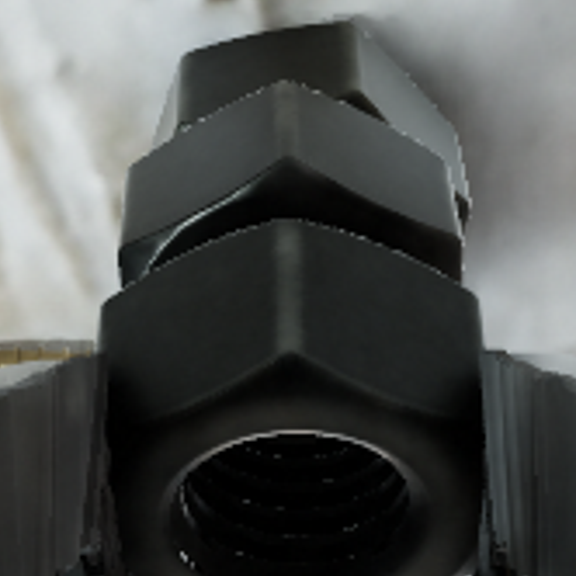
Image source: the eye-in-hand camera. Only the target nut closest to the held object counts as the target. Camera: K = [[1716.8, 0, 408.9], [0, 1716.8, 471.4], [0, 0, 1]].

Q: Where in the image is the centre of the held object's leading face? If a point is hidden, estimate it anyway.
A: (293, 361)
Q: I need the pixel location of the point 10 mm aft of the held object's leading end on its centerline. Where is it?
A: (295, 494)
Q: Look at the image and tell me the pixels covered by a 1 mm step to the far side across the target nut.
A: 13.2
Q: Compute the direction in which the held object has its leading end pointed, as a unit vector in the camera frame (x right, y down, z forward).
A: [-0.06, -0.76, 0.64]
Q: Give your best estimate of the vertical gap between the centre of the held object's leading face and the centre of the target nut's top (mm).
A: 6.3 mm
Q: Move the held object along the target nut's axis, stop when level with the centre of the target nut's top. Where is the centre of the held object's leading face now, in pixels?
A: (290, 300)
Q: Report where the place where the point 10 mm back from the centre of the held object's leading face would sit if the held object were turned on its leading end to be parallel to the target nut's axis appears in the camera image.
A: (297, 471)
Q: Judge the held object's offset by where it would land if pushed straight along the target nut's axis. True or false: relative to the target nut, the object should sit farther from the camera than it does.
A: True
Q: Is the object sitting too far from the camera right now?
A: No
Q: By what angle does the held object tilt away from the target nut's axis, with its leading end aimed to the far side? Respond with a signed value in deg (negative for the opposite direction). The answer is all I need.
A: -10
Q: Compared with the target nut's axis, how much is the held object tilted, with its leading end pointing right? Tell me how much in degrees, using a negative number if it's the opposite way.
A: 1
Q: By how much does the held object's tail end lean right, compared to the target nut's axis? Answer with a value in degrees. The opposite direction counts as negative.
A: -1
